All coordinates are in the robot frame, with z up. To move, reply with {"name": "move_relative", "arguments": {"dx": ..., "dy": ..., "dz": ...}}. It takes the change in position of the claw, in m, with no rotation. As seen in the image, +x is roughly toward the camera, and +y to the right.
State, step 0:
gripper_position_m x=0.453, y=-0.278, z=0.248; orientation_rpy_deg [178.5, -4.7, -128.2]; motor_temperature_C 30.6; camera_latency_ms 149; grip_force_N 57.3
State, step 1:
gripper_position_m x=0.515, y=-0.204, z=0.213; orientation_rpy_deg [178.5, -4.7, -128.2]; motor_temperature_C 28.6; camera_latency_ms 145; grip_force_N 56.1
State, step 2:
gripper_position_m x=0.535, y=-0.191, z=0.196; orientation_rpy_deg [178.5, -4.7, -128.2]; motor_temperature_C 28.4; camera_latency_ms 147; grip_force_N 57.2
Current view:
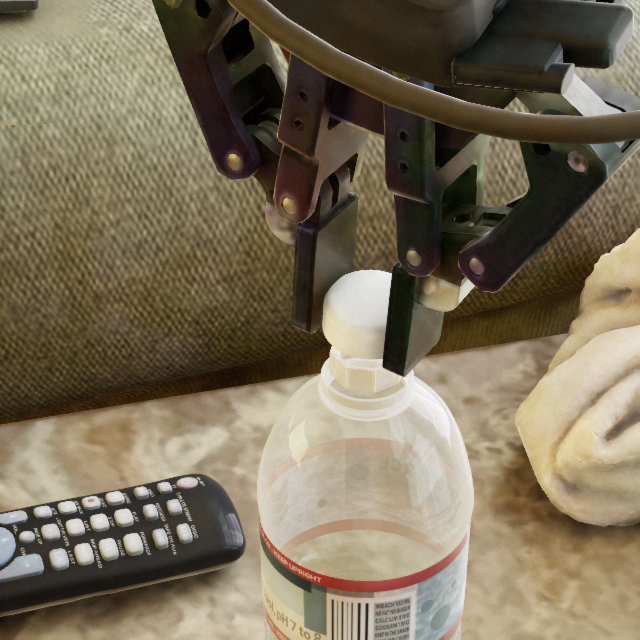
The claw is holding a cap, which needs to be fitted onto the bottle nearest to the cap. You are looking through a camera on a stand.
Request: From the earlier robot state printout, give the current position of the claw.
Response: x=0.535, y=-0.191, z=0.196

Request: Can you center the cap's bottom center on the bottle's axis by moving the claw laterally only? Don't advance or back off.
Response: {"name": "move_relative", "arguments": {"dx": 0.002, "dy": -0.001, "dz": 0.000}}

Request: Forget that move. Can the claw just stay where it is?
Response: {"name": "move_relative", "arguments": {"dx": 0.000, "dy": 0.000, "dz": 0.000}}

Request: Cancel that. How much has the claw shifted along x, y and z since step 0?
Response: x=0.082, y=0.087, z=-0.052
